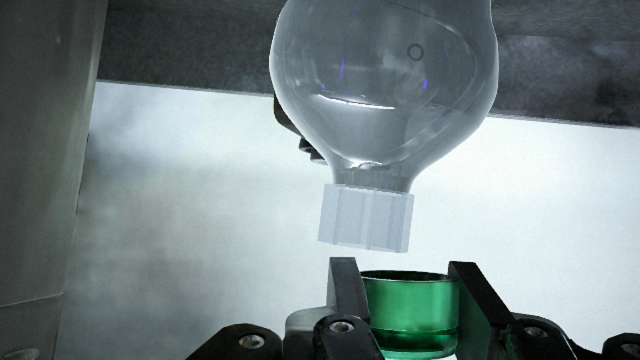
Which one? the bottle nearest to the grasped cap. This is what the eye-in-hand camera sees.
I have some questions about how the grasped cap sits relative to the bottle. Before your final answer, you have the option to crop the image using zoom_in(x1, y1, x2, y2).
zoom_in(280, 80, 560, 360)
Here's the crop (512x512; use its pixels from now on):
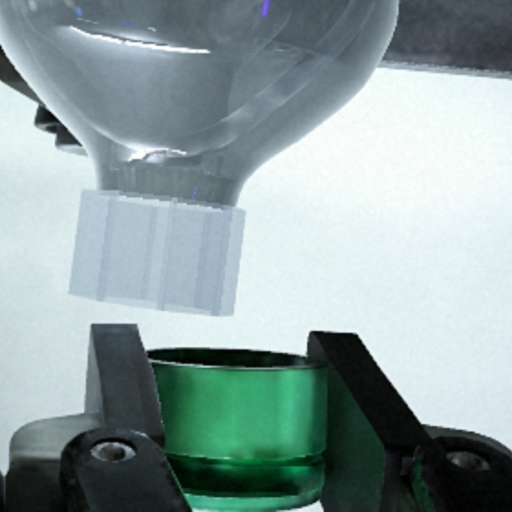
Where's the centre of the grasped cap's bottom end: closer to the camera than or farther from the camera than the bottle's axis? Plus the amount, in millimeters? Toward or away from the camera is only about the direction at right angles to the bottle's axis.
Can't tell exactly from this view: somewhere between 12 mm closer and 8 mm farther. I'd look again from closer, or from another side.
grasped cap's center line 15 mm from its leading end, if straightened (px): (214, 455)
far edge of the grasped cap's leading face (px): (223, 347)
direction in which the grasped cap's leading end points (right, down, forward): [0.03, -1.00, 0.06]
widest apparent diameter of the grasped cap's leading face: 203 px
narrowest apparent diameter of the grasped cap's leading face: 19 px
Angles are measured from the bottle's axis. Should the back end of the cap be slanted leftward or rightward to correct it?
It should be slanted leftward.
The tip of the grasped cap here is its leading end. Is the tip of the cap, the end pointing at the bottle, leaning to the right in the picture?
No
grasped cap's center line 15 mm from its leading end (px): (224, 456)
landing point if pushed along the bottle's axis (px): (231, 315)
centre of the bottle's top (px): (150, 305)
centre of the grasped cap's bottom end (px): (226, 356)
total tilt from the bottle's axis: 6 deg
